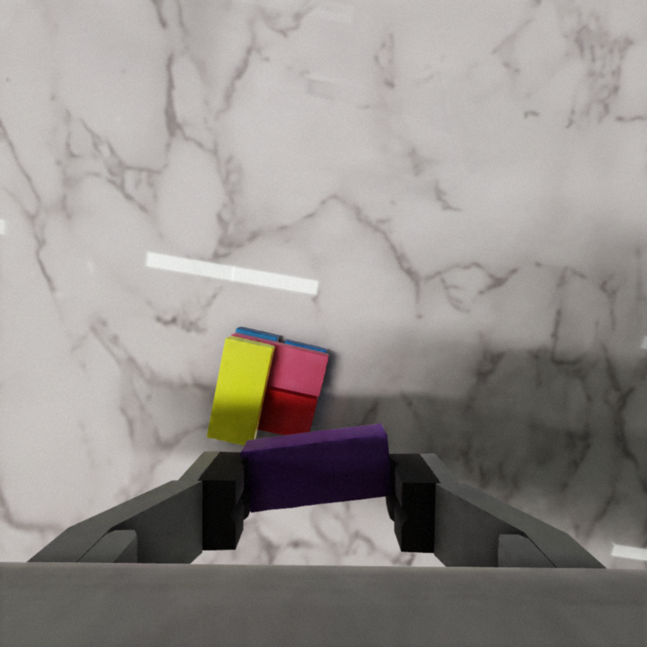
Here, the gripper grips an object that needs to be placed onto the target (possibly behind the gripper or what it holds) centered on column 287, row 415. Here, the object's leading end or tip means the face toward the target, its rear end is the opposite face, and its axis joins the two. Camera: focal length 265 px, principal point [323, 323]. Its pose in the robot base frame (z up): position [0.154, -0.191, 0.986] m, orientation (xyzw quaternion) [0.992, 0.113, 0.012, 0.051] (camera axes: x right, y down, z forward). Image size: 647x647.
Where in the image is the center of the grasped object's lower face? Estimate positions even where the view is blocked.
[317, 459]

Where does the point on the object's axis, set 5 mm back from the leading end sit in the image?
[317, 470]

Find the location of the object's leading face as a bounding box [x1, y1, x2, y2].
[246, 422, 388, 496]

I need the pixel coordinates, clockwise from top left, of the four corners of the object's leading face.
[246, 439], [382, 422], [388, 479], [255, 496]

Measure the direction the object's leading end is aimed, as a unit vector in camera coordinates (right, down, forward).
[0.00, -0.10, 0.99]

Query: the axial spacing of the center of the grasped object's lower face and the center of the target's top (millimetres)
32.5 mm

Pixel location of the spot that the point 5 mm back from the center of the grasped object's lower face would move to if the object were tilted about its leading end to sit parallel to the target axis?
[317, 470]

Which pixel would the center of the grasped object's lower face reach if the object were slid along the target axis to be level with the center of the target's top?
[318, 414]

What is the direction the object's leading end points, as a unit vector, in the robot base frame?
[0.01, 0.00, -1.00]

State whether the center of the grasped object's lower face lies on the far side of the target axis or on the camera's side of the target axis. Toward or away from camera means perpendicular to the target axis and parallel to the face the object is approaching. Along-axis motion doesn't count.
camera's side

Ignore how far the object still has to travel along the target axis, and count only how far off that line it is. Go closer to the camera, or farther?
Farther.

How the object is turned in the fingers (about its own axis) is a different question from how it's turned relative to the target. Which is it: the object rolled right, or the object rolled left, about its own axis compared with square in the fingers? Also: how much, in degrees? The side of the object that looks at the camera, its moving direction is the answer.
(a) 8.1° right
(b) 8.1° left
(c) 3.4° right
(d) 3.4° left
b

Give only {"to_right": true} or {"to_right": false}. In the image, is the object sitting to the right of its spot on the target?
{"to_right": true}

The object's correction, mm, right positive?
-13.5 mm

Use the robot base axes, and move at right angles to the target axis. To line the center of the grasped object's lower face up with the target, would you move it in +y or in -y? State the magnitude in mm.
-y, 3.3 mm

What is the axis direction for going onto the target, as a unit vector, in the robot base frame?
[0.00, 0.00, -1.00]

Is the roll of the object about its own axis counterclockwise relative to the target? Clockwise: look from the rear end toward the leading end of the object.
yes

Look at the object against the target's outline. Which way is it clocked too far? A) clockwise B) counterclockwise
B

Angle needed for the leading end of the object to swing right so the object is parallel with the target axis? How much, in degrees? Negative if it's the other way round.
-0.6

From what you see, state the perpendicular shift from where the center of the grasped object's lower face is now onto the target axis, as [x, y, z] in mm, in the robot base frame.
[-13.3, -3.3, 0.0]
